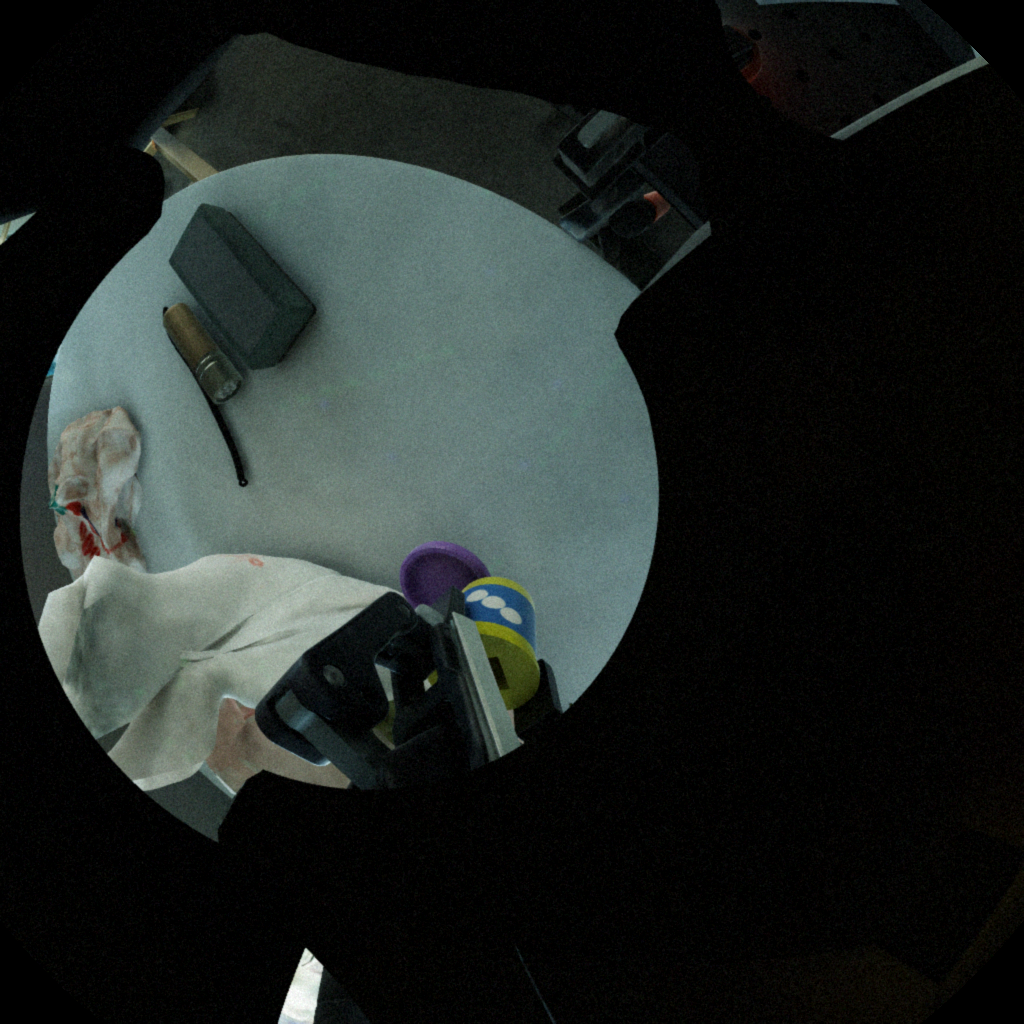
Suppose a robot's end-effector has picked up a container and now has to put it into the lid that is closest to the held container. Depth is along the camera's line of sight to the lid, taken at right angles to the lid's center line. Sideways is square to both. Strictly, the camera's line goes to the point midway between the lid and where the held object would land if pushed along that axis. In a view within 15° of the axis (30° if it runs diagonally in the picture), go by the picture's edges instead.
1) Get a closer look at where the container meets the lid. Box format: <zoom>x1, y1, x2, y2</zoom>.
<zoom>360, 380, 730, 750</zoom>
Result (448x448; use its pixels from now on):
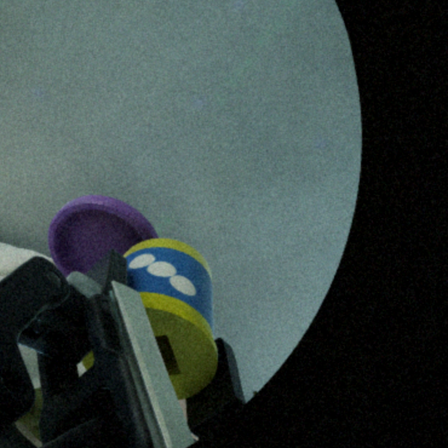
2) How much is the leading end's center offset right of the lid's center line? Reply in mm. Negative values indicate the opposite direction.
27.5
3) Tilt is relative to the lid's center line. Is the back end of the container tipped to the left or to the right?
right
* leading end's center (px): (165, 275)
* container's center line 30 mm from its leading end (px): (155, 323)
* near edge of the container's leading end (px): (186, 241)
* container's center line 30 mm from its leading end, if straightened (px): (144, 320)
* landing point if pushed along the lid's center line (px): (168, 268)
